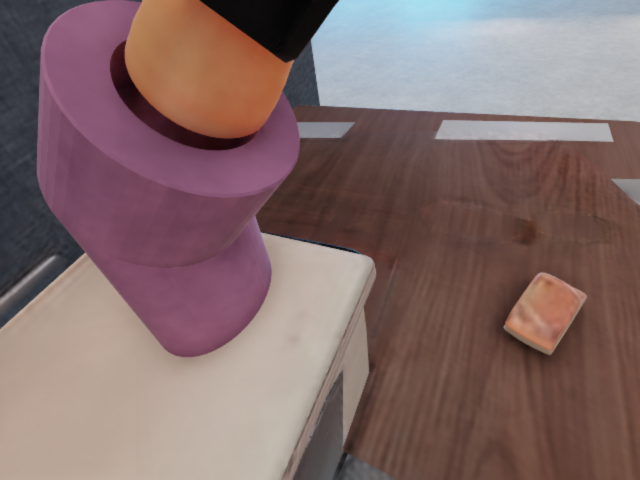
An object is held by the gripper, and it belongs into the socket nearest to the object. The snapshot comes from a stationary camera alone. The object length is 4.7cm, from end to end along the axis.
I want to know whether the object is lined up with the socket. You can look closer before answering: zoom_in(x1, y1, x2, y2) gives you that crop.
zoom_in(30, 0, 290, 260)
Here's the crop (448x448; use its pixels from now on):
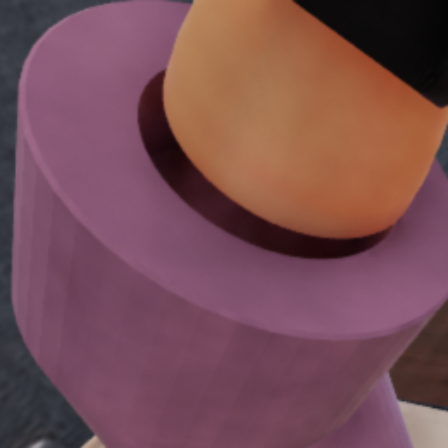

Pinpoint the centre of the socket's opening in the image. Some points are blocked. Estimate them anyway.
(283, 158)

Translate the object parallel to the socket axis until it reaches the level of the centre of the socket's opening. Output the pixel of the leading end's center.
(294, 154)

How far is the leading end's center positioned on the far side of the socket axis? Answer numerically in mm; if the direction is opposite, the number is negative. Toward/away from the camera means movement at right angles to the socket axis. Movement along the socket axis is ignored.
2.0

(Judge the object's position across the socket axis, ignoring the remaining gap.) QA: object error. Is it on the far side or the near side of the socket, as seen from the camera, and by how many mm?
Far side, 2.0 mm

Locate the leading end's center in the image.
(298, 145)

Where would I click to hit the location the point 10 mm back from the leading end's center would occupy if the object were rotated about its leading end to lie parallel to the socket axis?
(322, 90)

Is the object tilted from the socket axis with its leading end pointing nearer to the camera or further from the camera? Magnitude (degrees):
0.2° further

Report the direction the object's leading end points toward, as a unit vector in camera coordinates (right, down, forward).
[-0.55, 0.46, 0.69]

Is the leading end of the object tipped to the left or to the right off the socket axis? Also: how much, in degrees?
0.5° left
